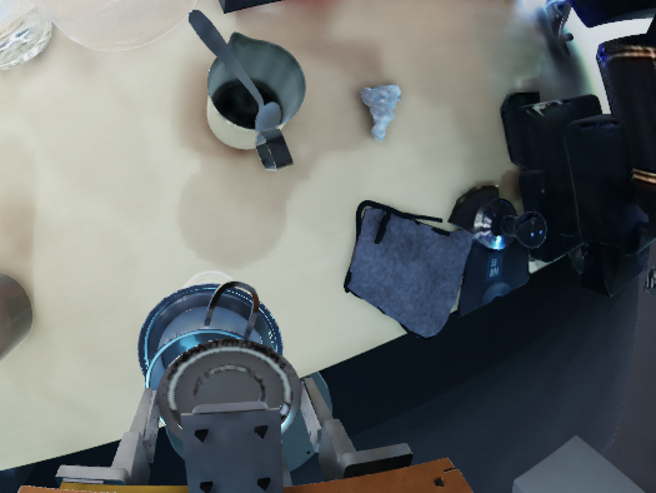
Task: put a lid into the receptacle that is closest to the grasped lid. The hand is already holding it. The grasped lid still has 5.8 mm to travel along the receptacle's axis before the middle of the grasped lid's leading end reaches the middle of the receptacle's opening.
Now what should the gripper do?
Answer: Swing the lid's tail end 6 deg towards the camera, pivoting on its leading end. Move the lid 10.2 mm left. Then push it straight in.
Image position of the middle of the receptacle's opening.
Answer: (209,389)
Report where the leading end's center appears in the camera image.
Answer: (229,394)
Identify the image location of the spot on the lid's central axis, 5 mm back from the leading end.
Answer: (229,400)
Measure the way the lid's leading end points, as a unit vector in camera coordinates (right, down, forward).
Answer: [-0.07, -0.36, 0.93]
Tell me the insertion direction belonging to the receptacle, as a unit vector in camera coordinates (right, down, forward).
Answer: [-0.08, -0.26, 0.96]
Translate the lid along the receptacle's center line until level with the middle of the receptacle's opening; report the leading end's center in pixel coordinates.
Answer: (228,389)
